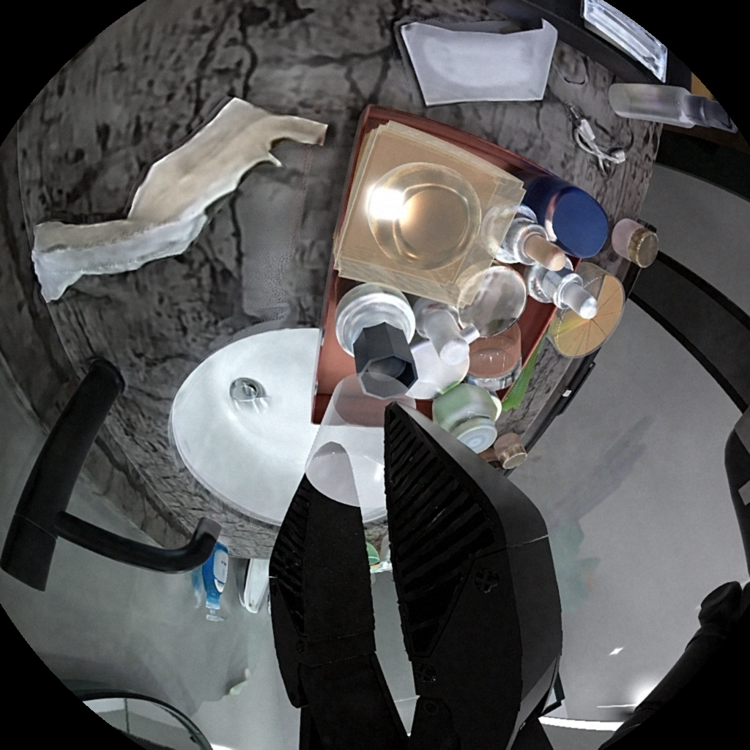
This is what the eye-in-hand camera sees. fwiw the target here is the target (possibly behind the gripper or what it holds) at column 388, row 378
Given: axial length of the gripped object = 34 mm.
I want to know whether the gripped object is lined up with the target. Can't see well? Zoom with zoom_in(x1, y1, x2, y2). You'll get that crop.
zoom_in(290, 320, 500, 530)
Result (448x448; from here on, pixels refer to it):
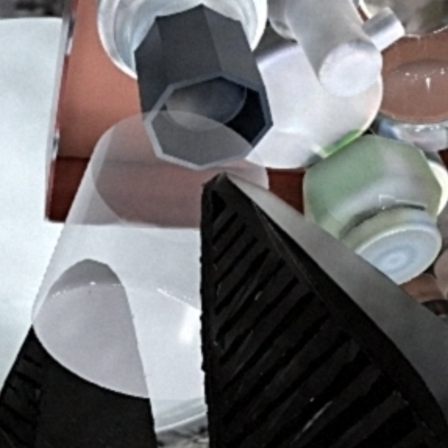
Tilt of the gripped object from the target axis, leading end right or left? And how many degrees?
Right, 16°
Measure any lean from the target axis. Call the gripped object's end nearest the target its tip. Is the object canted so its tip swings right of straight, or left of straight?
Right
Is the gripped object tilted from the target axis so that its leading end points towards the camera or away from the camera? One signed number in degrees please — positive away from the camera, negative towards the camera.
6
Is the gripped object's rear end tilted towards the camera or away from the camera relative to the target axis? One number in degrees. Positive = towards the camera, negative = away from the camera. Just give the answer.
6
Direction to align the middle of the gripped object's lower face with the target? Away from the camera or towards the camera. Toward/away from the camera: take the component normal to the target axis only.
Away
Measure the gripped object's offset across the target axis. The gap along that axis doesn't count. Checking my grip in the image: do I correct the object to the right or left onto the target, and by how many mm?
Right, 7.9 mm
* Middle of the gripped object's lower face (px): (178, 182)
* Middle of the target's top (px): (209, 123)
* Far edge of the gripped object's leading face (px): (190, 242)
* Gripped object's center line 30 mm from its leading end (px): (143, 325)
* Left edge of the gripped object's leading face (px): (94, 183)
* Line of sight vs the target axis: 43°
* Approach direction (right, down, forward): [-0.13, -0.66, 0.74]
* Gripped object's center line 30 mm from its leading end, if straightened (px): (205, 332)
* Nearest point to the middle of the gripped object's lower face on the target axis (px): (224, 183)
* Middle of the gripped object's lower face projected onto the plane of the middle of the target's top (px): (167, 122)
